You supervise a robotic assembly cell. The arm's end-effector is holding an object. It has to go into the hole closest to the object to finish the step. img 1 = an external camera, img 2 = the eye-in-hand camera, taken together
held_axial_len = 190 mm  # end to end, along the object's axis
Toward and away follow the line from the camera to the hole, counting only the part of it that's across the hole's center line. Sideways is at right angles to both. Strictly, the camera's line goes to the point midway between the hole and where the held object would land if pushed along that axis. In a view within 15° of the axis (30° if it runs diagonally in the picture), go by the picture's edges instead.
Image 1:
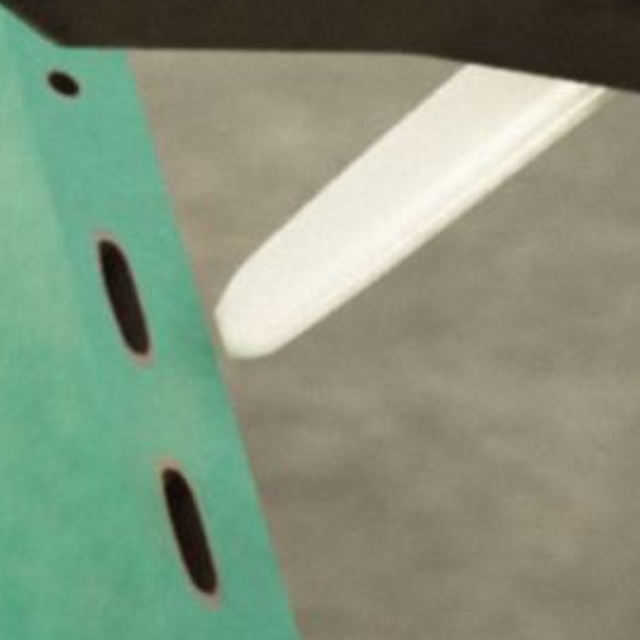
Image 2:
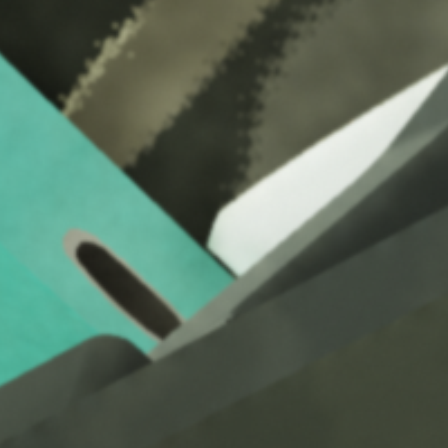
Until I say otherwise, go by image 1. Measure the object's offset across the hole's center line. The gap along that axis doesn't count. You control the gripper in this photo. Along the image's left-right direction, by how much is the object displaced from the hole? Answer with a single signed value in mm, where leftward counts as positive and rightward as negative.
-10.1 mm
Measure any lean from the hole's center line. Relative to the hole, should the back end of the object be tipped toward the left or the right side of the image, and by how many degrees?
Toward the left side, 16 degrees
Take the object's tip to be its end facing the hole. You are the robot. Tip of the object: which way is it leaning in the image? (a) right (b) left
b
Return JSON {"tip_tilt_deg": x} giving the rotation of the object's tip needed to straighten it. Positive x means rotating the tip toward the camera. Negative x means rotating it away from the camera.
{"tip_tilt_deg": -14}
